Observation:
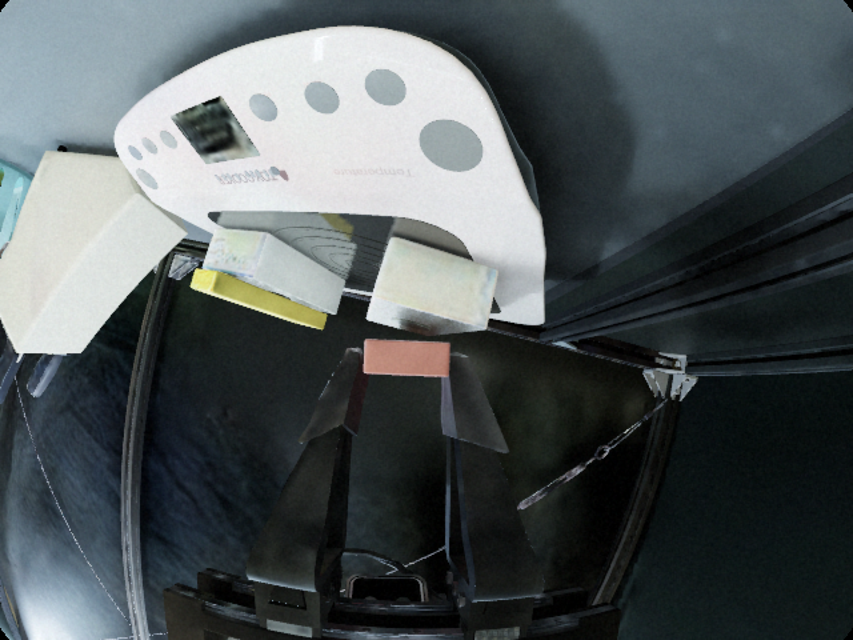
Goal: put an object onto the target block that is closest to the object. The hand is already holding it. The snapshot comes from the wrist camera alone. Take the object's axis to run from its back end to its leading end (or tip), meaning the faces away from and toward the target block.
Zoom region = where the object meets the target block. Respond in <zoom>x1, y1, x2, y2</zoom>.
<zoom>270, 250, 520, 500</zoom>
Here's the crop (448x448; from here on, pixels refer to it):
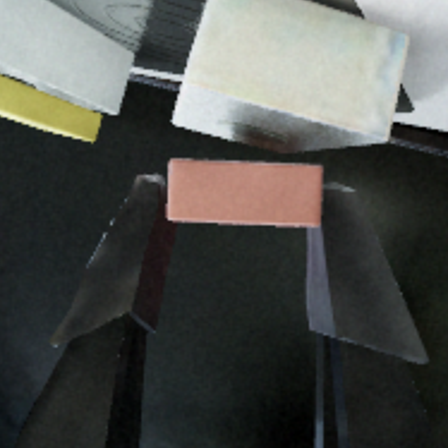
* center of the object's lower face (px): (246, 160)
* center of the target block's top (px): (253, 134)
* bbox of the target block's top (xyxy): [170, 95, 379, 156]
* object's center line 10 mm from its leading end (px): (244, 206)
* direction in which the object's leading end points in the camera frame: [0.04, -1.00, 0.06]
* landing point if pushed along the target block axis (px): (253, 133)
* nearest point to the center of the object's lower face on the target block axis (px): (246, 161)
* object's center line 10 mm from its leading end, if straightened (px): (235, 205)
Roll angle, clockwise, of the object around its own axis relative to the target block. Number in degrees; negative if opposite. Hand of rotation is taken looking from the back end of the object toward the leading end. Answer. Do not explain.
-9
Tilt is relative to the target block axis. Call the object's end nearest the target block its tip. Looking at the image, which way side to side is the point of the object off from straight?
Left
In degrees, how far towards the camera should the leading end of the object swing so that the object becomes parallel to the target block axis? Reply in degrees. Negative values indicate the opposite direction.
-3
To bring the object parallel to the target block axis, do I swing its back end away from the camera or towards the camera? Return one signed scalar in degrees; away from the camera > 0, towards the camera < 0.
-3
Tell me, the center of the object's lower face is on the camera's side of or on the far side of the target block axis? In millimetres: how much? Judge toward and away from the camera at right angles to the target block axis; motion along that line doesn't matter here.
Hard to tell from this view: somewhere between 17.0 mm to the camera's side and 4.0 mm to the far side. A closer look or another angle would help.
